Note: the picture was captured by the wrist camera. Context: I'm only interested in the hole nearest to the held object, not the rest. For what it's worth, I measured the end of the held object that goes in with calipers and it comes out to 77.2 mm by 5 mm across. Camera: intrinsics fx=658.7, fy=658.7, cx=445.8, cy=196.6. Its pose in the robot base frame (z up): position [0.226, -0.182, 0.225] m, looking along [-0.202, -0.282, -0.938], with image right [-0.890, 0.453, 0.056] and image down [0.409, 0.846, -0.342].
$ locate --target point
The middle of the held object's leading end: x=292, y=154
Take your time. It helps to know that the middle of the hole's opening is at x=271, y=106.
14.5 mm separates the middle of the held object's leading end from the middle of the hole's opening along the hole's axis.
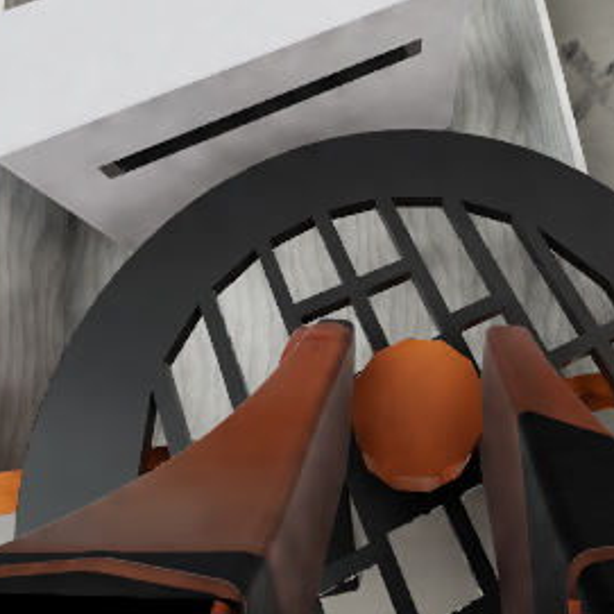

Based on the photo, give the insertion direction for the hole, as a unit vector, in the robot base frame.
[0.00, -1.00, 0.00]

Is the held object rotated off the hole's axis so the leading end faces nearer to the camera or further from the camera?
Further

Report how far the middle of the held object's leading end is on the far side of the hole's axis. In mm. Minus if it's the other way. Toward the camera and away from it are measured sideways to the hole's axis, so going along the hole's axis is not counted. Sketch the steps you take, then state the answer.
Leading end at x=292, y=154, hole at x=271, y=106
Gap along the axis ≈ 14.5 mm
Pushed straight in, it lands at x=271, y=108
Its miss has a component of 2.2 px further from the camera
Scale that way ≈ 1.96 px/mm
Offset = 2.2 / 1.96 = 1.1 mm
=> 1.1

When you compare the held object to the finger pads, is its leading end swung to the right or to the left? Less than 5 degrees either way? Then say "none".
Left

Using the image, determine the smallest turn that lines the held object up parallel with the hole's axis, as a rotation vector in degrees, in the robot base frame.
[-10, 0, 1]

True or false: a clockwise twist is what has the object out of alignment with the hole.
True
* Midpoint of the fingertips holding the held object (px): x=420, y=367
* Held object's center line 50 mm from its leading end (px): x=370, y=324
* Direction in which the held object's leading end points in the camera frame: [-0.44, -0.78, 0.45]
